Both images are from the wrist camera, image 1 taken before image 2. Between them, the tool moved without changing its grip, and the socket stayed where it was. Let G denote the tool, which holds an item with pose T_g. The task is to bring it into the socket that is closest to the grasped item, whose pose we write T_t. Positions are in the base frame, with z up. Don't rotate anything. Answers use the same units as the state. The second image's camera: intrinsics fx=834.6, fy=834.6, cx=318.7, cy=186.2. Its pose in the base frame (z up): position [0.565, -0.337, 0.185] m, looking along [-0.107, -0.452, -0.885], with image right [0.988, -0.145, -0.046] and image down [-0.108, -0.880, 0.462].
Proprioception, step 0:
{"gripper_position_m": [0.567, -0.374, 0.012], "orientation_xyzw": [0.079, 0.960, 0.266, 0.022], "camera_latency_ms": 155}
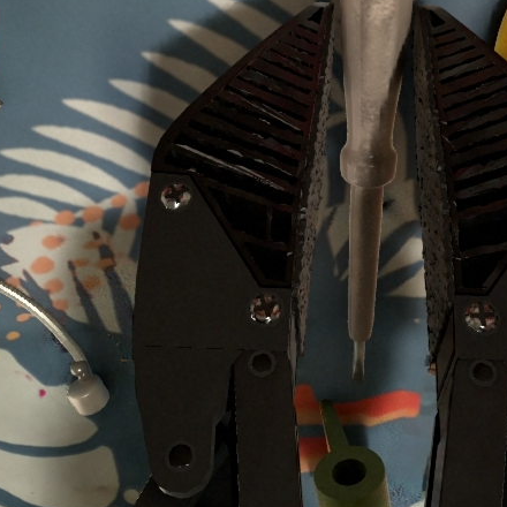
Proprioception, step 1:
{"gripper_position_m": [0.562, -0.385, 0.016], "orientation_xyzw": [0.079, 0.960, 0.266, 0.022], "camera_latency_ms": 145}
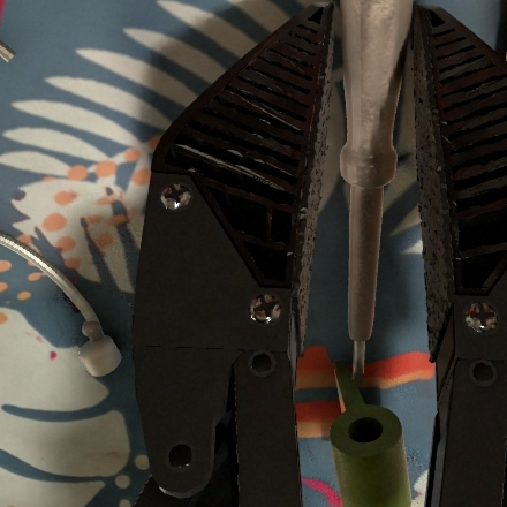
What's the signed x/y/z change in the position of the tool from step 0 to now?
[-0.005, -0.011, 0.004]
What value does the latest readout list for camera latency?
145 ms
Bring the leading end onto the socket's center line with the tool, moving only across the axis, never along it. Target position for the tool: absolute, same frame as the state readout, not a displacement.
[0.562, -0.385, 0.018]
